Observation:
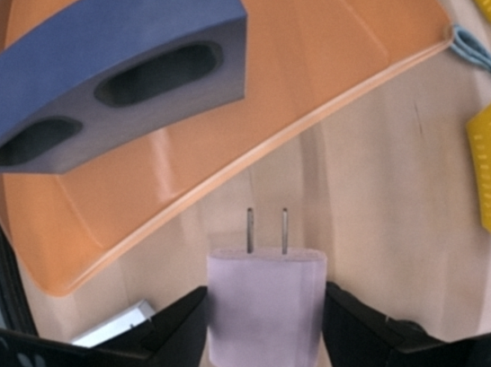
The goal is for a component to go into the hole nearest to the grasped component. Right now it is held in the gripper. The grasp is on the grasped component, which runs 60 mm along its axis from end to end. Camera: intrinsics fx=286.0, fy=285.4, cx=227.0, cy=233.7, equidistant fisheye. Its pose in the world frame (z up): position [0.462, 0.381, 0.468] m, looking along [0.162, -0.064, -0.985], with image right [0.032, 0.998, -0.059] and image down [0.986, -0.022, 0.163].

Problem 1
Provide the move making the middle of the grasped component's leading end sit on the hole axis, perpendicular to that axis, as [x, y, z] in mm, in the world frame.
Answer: [6.3, -20.7, 1.1]
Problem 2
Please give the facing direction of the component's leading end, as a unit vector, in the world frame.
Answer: [-1.00, 0.02, -0.07]
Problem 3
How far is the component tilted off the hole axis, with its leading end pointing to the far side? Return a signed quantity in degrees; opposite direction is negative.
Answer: 3
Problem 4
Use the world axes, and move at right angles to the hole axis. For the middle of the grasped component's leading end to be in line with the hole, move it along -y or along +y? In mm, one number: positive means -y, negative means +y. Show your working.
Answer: Move right ≈ -21.7 mm, along [-0.29, 0.96, -0.05]
Move to the far side ≈ 0.0 mm, along [0.01, -0.05, -1.00]
y: -21.7 × 0.96 + 0.0 × -0.05 = -20.8 mm
Answer: 20.8
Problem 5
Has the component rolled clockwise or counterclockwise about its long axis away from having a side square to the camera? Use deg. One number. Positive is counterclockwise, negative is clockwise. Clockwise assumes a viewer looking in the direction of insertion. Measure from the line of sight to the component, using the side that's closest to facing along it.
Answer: 6
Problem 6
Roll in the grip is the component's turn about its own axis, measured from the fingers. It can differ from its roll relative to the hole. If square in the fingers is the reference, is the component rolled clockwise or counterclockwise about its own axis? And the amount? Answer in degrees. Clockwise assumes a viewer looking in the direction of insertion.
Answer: 10 degrees counterclockwise
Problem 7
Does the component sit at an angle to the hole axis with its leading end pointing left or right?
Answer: right
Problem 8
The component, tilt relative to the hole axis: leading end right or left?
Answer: right
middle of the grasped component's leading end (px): (267, 207)
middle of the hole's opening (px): (160, 76)
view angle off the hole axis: 64 degrees
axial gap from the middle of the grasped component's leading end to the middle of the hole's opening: 61.0 mm
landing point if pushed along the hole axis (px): (214, 58)
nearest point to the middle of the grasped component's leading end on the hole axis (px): (211, 226)
